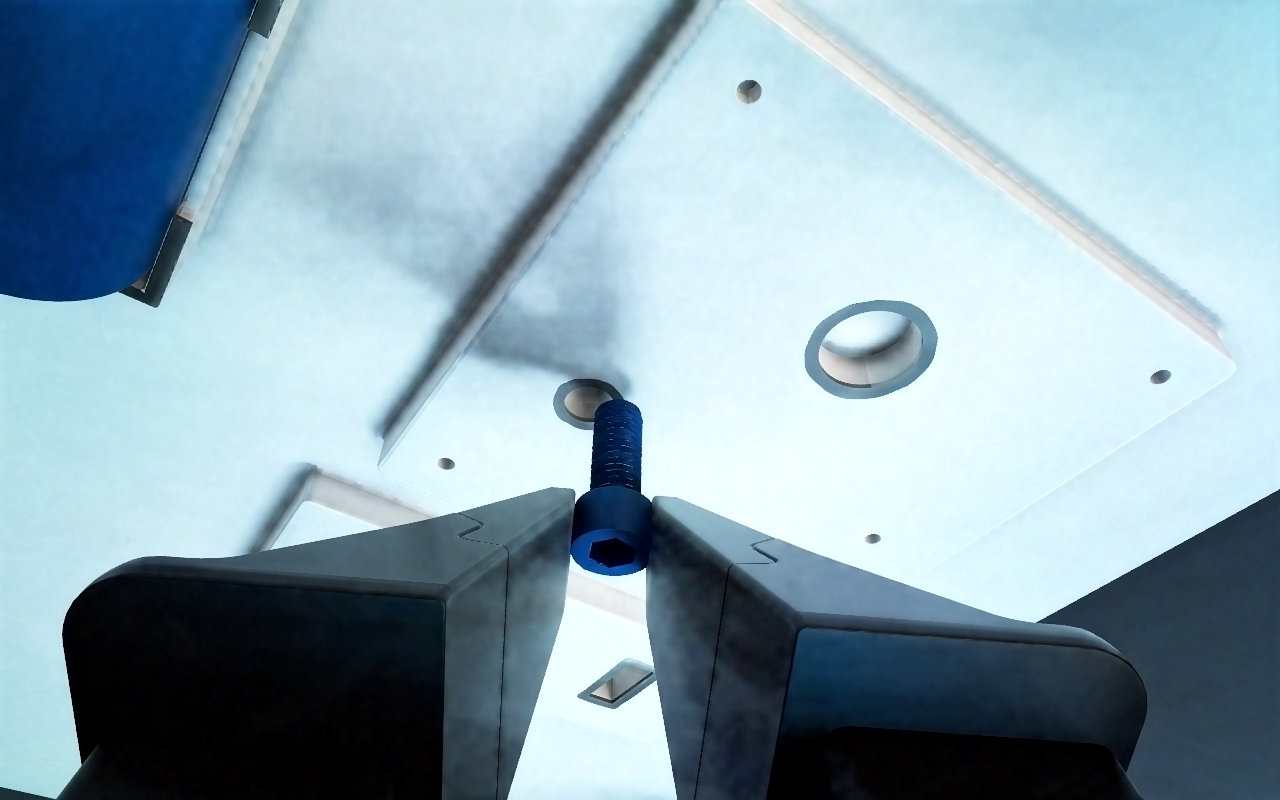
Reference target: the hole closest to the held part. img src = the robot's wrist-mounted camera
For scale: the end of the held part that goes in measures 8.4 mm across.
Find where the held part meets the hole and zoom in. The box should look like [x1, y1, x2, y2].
[500, 340, 740, 580]
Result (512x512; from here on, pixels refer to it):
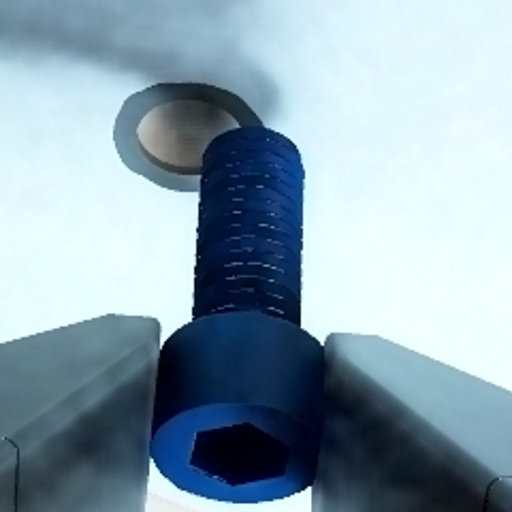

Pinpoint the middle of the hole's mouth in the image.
(189, 138)

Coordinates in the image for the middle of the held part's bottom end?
(253, 161)

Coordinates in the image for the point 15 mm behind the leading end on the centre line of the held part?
(245, 310)

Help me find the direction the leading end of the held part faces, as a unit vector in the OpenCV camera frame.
[0.02, -0.73, 0.68]

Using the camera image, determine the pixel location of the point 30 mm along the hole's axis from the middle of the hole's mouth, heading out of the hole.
(170, 432)

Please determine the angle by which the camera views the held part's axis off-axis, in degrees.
48

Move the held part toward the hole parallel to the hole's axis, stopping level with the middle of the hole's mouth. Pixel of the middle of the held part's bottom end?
(255, 114)

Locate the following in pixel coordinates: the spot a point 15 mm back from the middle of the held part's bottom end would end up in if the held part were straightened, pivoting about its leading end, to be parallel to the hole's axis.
(249, 304)

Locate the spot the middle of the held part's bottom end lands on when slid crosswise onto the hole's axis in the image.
(186, 184)

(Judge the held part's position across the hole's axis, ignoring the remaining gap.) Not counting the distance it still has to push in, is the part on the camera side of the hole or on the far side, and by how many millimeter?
On the camera side, 3.1 mm.

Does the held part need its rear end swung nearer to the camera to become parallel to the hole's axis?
yes
